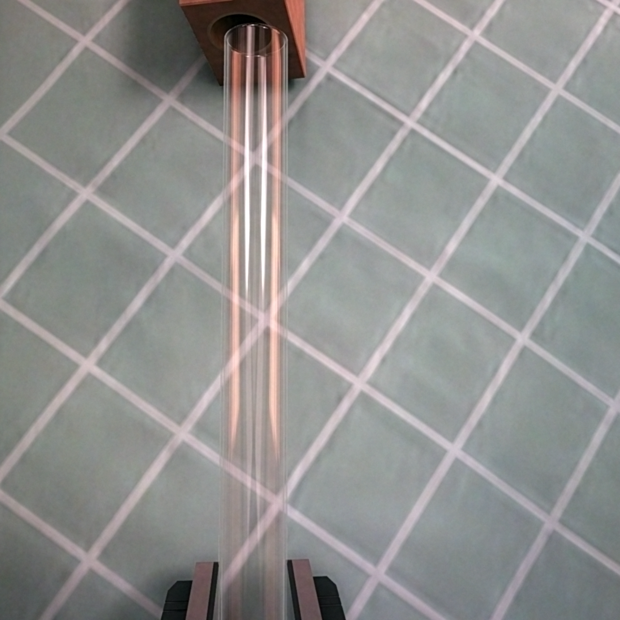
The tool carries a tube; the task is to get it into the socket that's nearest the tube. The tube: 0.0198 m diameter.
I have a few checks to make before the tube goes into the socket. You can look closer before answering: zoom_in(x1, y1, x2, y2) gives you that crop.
zoom_in(170, 0, 480, 310)
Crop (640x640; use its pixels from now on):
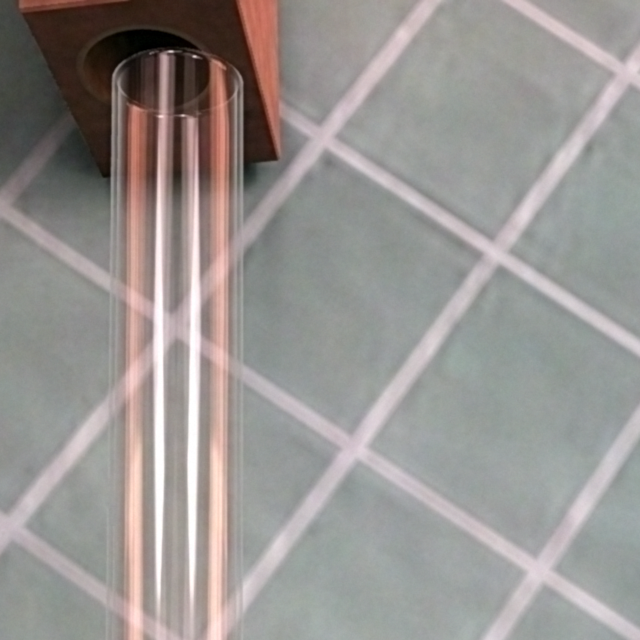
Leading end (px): x=177, y=81
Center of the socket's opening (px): x=147, y=71
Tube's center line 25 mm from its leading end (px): x=176, y=238
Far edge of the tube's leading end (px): x=177, y=113
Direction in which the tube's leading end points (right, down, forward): [0.00, -0.99, 0.11]
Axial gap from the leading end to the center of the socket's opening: 10.5 mm
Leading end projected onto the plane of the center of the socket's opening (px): x=177, y=21
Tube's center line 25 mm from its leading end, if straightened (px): x=178, y=229
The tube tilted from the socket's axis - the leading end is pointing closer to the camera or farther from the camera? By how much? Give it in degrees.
7° closer
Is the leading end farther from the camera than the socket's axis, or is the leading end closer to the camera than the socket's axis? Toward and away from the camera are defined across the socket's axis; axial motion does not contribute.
Closer
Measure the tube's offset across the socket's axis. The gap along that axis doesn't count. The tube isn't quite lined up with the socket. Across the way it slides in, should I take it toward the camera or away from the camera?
away
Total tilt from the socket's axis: 7°
